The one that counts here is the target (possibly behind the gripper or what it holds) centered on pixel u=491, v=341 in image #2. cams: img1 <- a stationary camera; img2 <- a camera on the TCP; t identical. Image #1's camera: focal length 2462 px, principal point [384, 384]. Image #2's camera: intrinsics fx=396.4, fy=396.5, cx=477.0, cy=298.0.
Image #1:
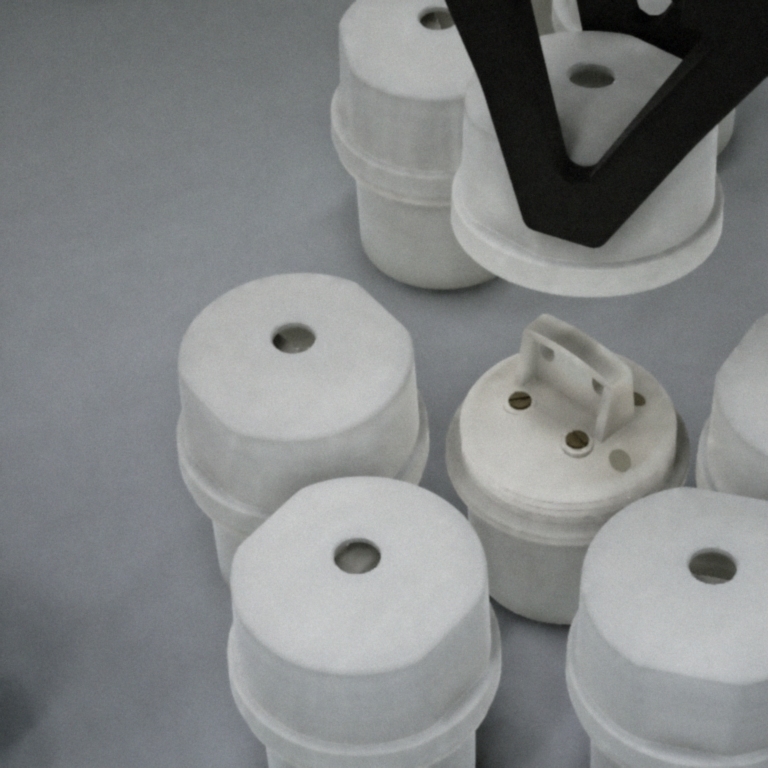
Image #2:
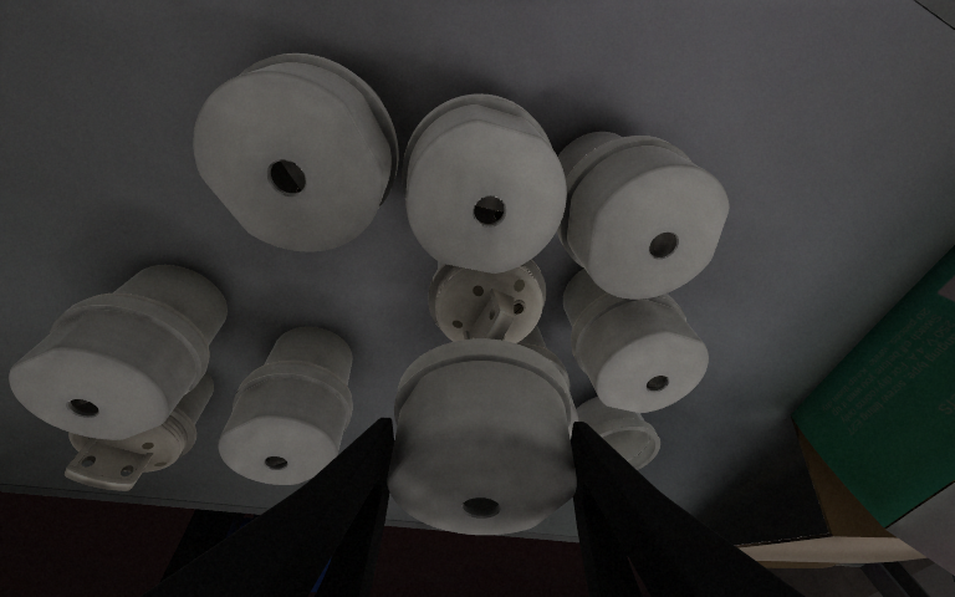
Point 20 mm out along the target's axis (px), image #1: [579, 265]
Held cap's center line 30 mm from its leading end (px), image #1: [592, 80]
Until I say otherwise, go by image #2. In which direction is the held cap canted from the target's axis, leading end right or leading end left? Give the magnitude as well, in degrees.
Right, 7°
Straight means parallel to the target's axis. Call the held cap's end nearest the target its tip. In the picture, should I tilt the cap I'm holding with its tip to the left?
Yes
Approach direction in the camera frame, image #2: [-0.10, -0.56, 0.82]
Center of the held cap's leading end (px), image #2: [482, 402]
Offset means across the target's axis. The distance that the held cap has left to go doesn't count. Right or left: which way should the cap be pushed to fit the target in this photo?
It should be pushed to the right.
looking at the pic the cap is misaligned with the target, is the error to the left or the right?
to the left
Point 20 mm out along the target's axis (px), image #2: [499, 383]
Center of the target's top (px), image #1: [577, 341]
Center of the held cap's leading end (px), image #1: [586, 217]
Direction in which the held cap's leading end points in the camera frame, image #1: [0.01, 0.78, 0.63]
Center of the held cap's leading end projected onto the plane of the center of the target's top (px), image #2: [474, 343]
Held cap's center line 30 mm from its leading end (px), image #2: [480, 503]
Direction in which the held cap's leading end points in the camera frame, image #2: [0.02, -0.57, 0.82]
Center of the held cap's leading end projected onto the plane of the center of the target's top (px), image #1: [583, 320]
